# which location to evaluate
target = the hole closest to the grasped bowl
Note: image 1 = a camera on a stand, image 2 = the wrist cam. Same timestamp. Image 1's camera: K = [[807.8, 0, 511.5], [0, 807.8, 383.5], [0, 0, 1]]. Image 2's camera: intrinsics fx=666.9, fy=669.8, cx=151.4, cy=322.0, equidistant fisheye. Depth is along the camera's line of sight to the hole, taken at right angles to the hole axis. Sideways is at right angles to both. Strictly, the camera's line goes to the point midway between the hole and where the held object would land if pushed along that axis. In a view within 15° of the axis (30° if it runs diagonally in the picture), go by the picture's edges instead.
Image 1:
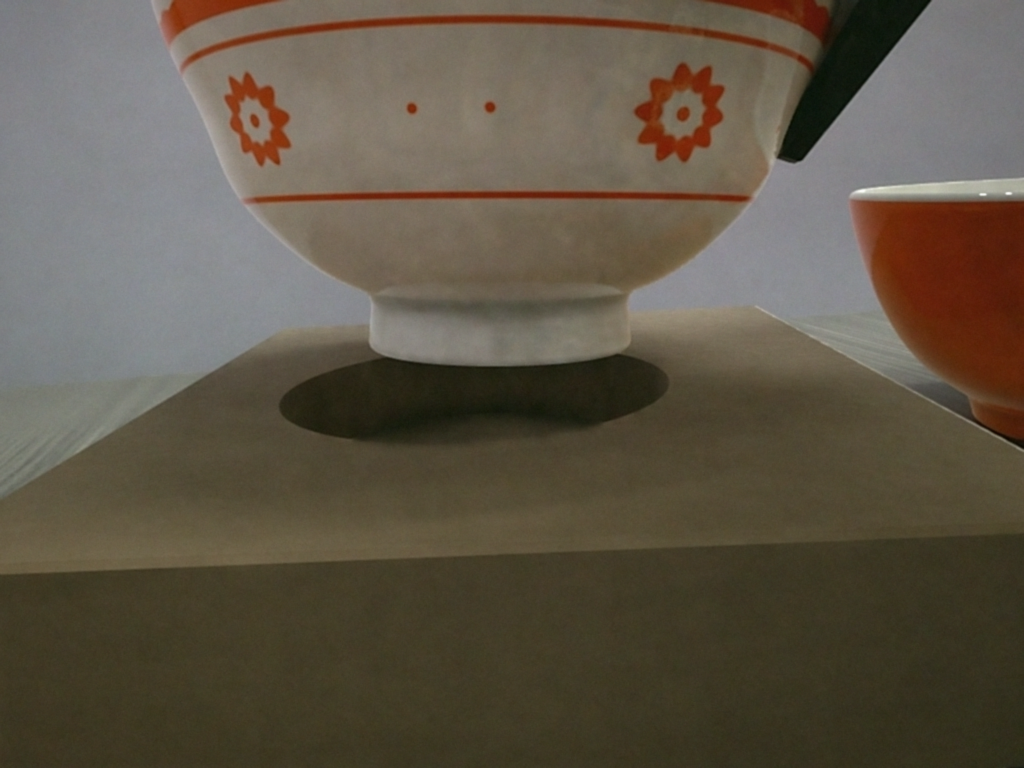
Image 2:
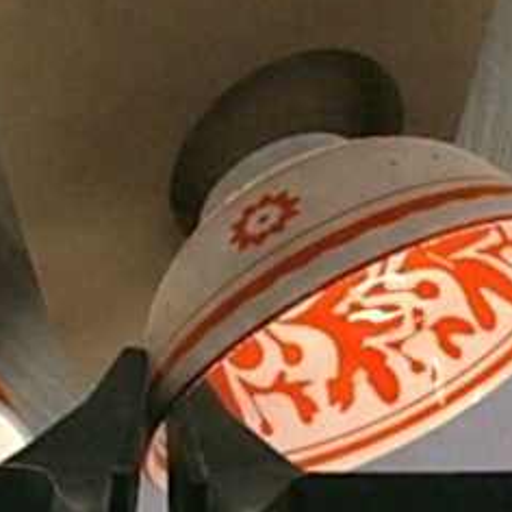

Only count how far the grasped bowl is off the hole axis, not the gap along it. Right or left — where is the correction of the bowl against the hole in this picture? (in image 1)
Left
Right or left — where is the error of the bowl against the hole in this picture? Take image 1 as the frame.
Right
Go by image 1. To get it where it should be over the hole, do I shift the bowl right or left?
left
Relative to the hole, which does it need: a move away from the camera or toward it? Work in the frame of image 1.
toward
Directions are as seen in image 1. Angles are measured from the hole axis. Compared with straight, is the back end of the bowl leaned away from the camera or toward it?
Away from the camera
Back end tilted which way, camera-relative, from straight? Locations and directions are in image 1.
Away from the camera.
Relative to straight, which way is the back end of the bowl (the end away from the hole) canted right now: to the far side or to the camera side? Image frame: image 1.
Far side
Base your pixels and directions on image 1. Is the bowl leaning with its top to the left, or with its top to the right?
Top to the right
